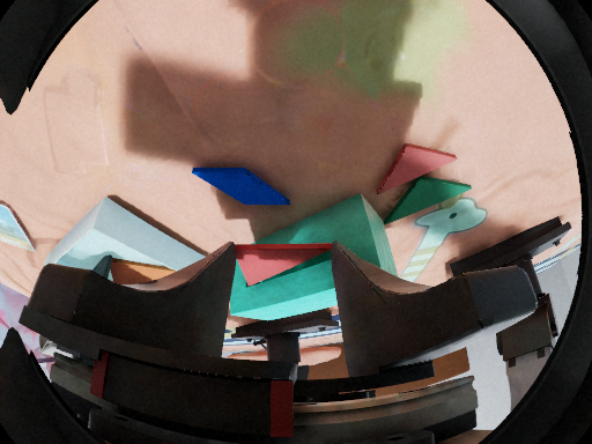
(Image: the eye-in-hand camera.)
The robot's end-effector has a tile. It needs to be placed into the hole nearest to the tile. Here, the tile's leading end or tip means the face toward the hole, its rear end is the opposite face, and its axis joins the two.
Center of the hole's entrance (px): [287, 268]
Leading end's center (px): [284, 268]
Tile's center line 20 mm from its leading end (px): [262, 259]
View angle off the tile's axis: 52°
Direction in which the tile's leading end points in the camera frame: [0.70, 0.41, 0.58]
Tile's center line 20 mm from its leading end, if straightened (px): [265, 261]
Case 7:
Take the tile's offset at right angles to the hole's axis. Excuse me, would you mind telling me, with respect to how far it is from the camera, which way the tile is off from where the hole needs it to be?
Too near the camera
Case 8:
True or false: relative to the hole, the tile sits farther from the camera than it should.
False
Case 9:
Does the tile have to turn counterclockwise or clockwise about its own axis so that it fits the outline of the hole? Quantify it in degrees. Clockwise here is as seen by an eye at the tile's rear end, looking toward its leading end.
0°
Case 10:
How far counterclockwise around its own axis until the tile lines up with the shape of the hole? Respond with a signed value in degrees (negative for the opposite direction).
0
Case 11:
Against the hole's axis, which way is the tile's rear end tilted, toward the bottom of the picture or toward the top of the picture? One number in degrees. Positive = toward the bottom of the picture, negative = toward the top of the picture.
-1
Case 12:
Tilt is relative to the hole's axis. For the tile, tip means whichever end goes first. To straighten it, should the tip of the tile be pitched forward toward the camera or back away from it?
The tip should be pitched back away from the camera.
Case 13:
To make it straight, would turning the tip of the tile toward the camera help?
No
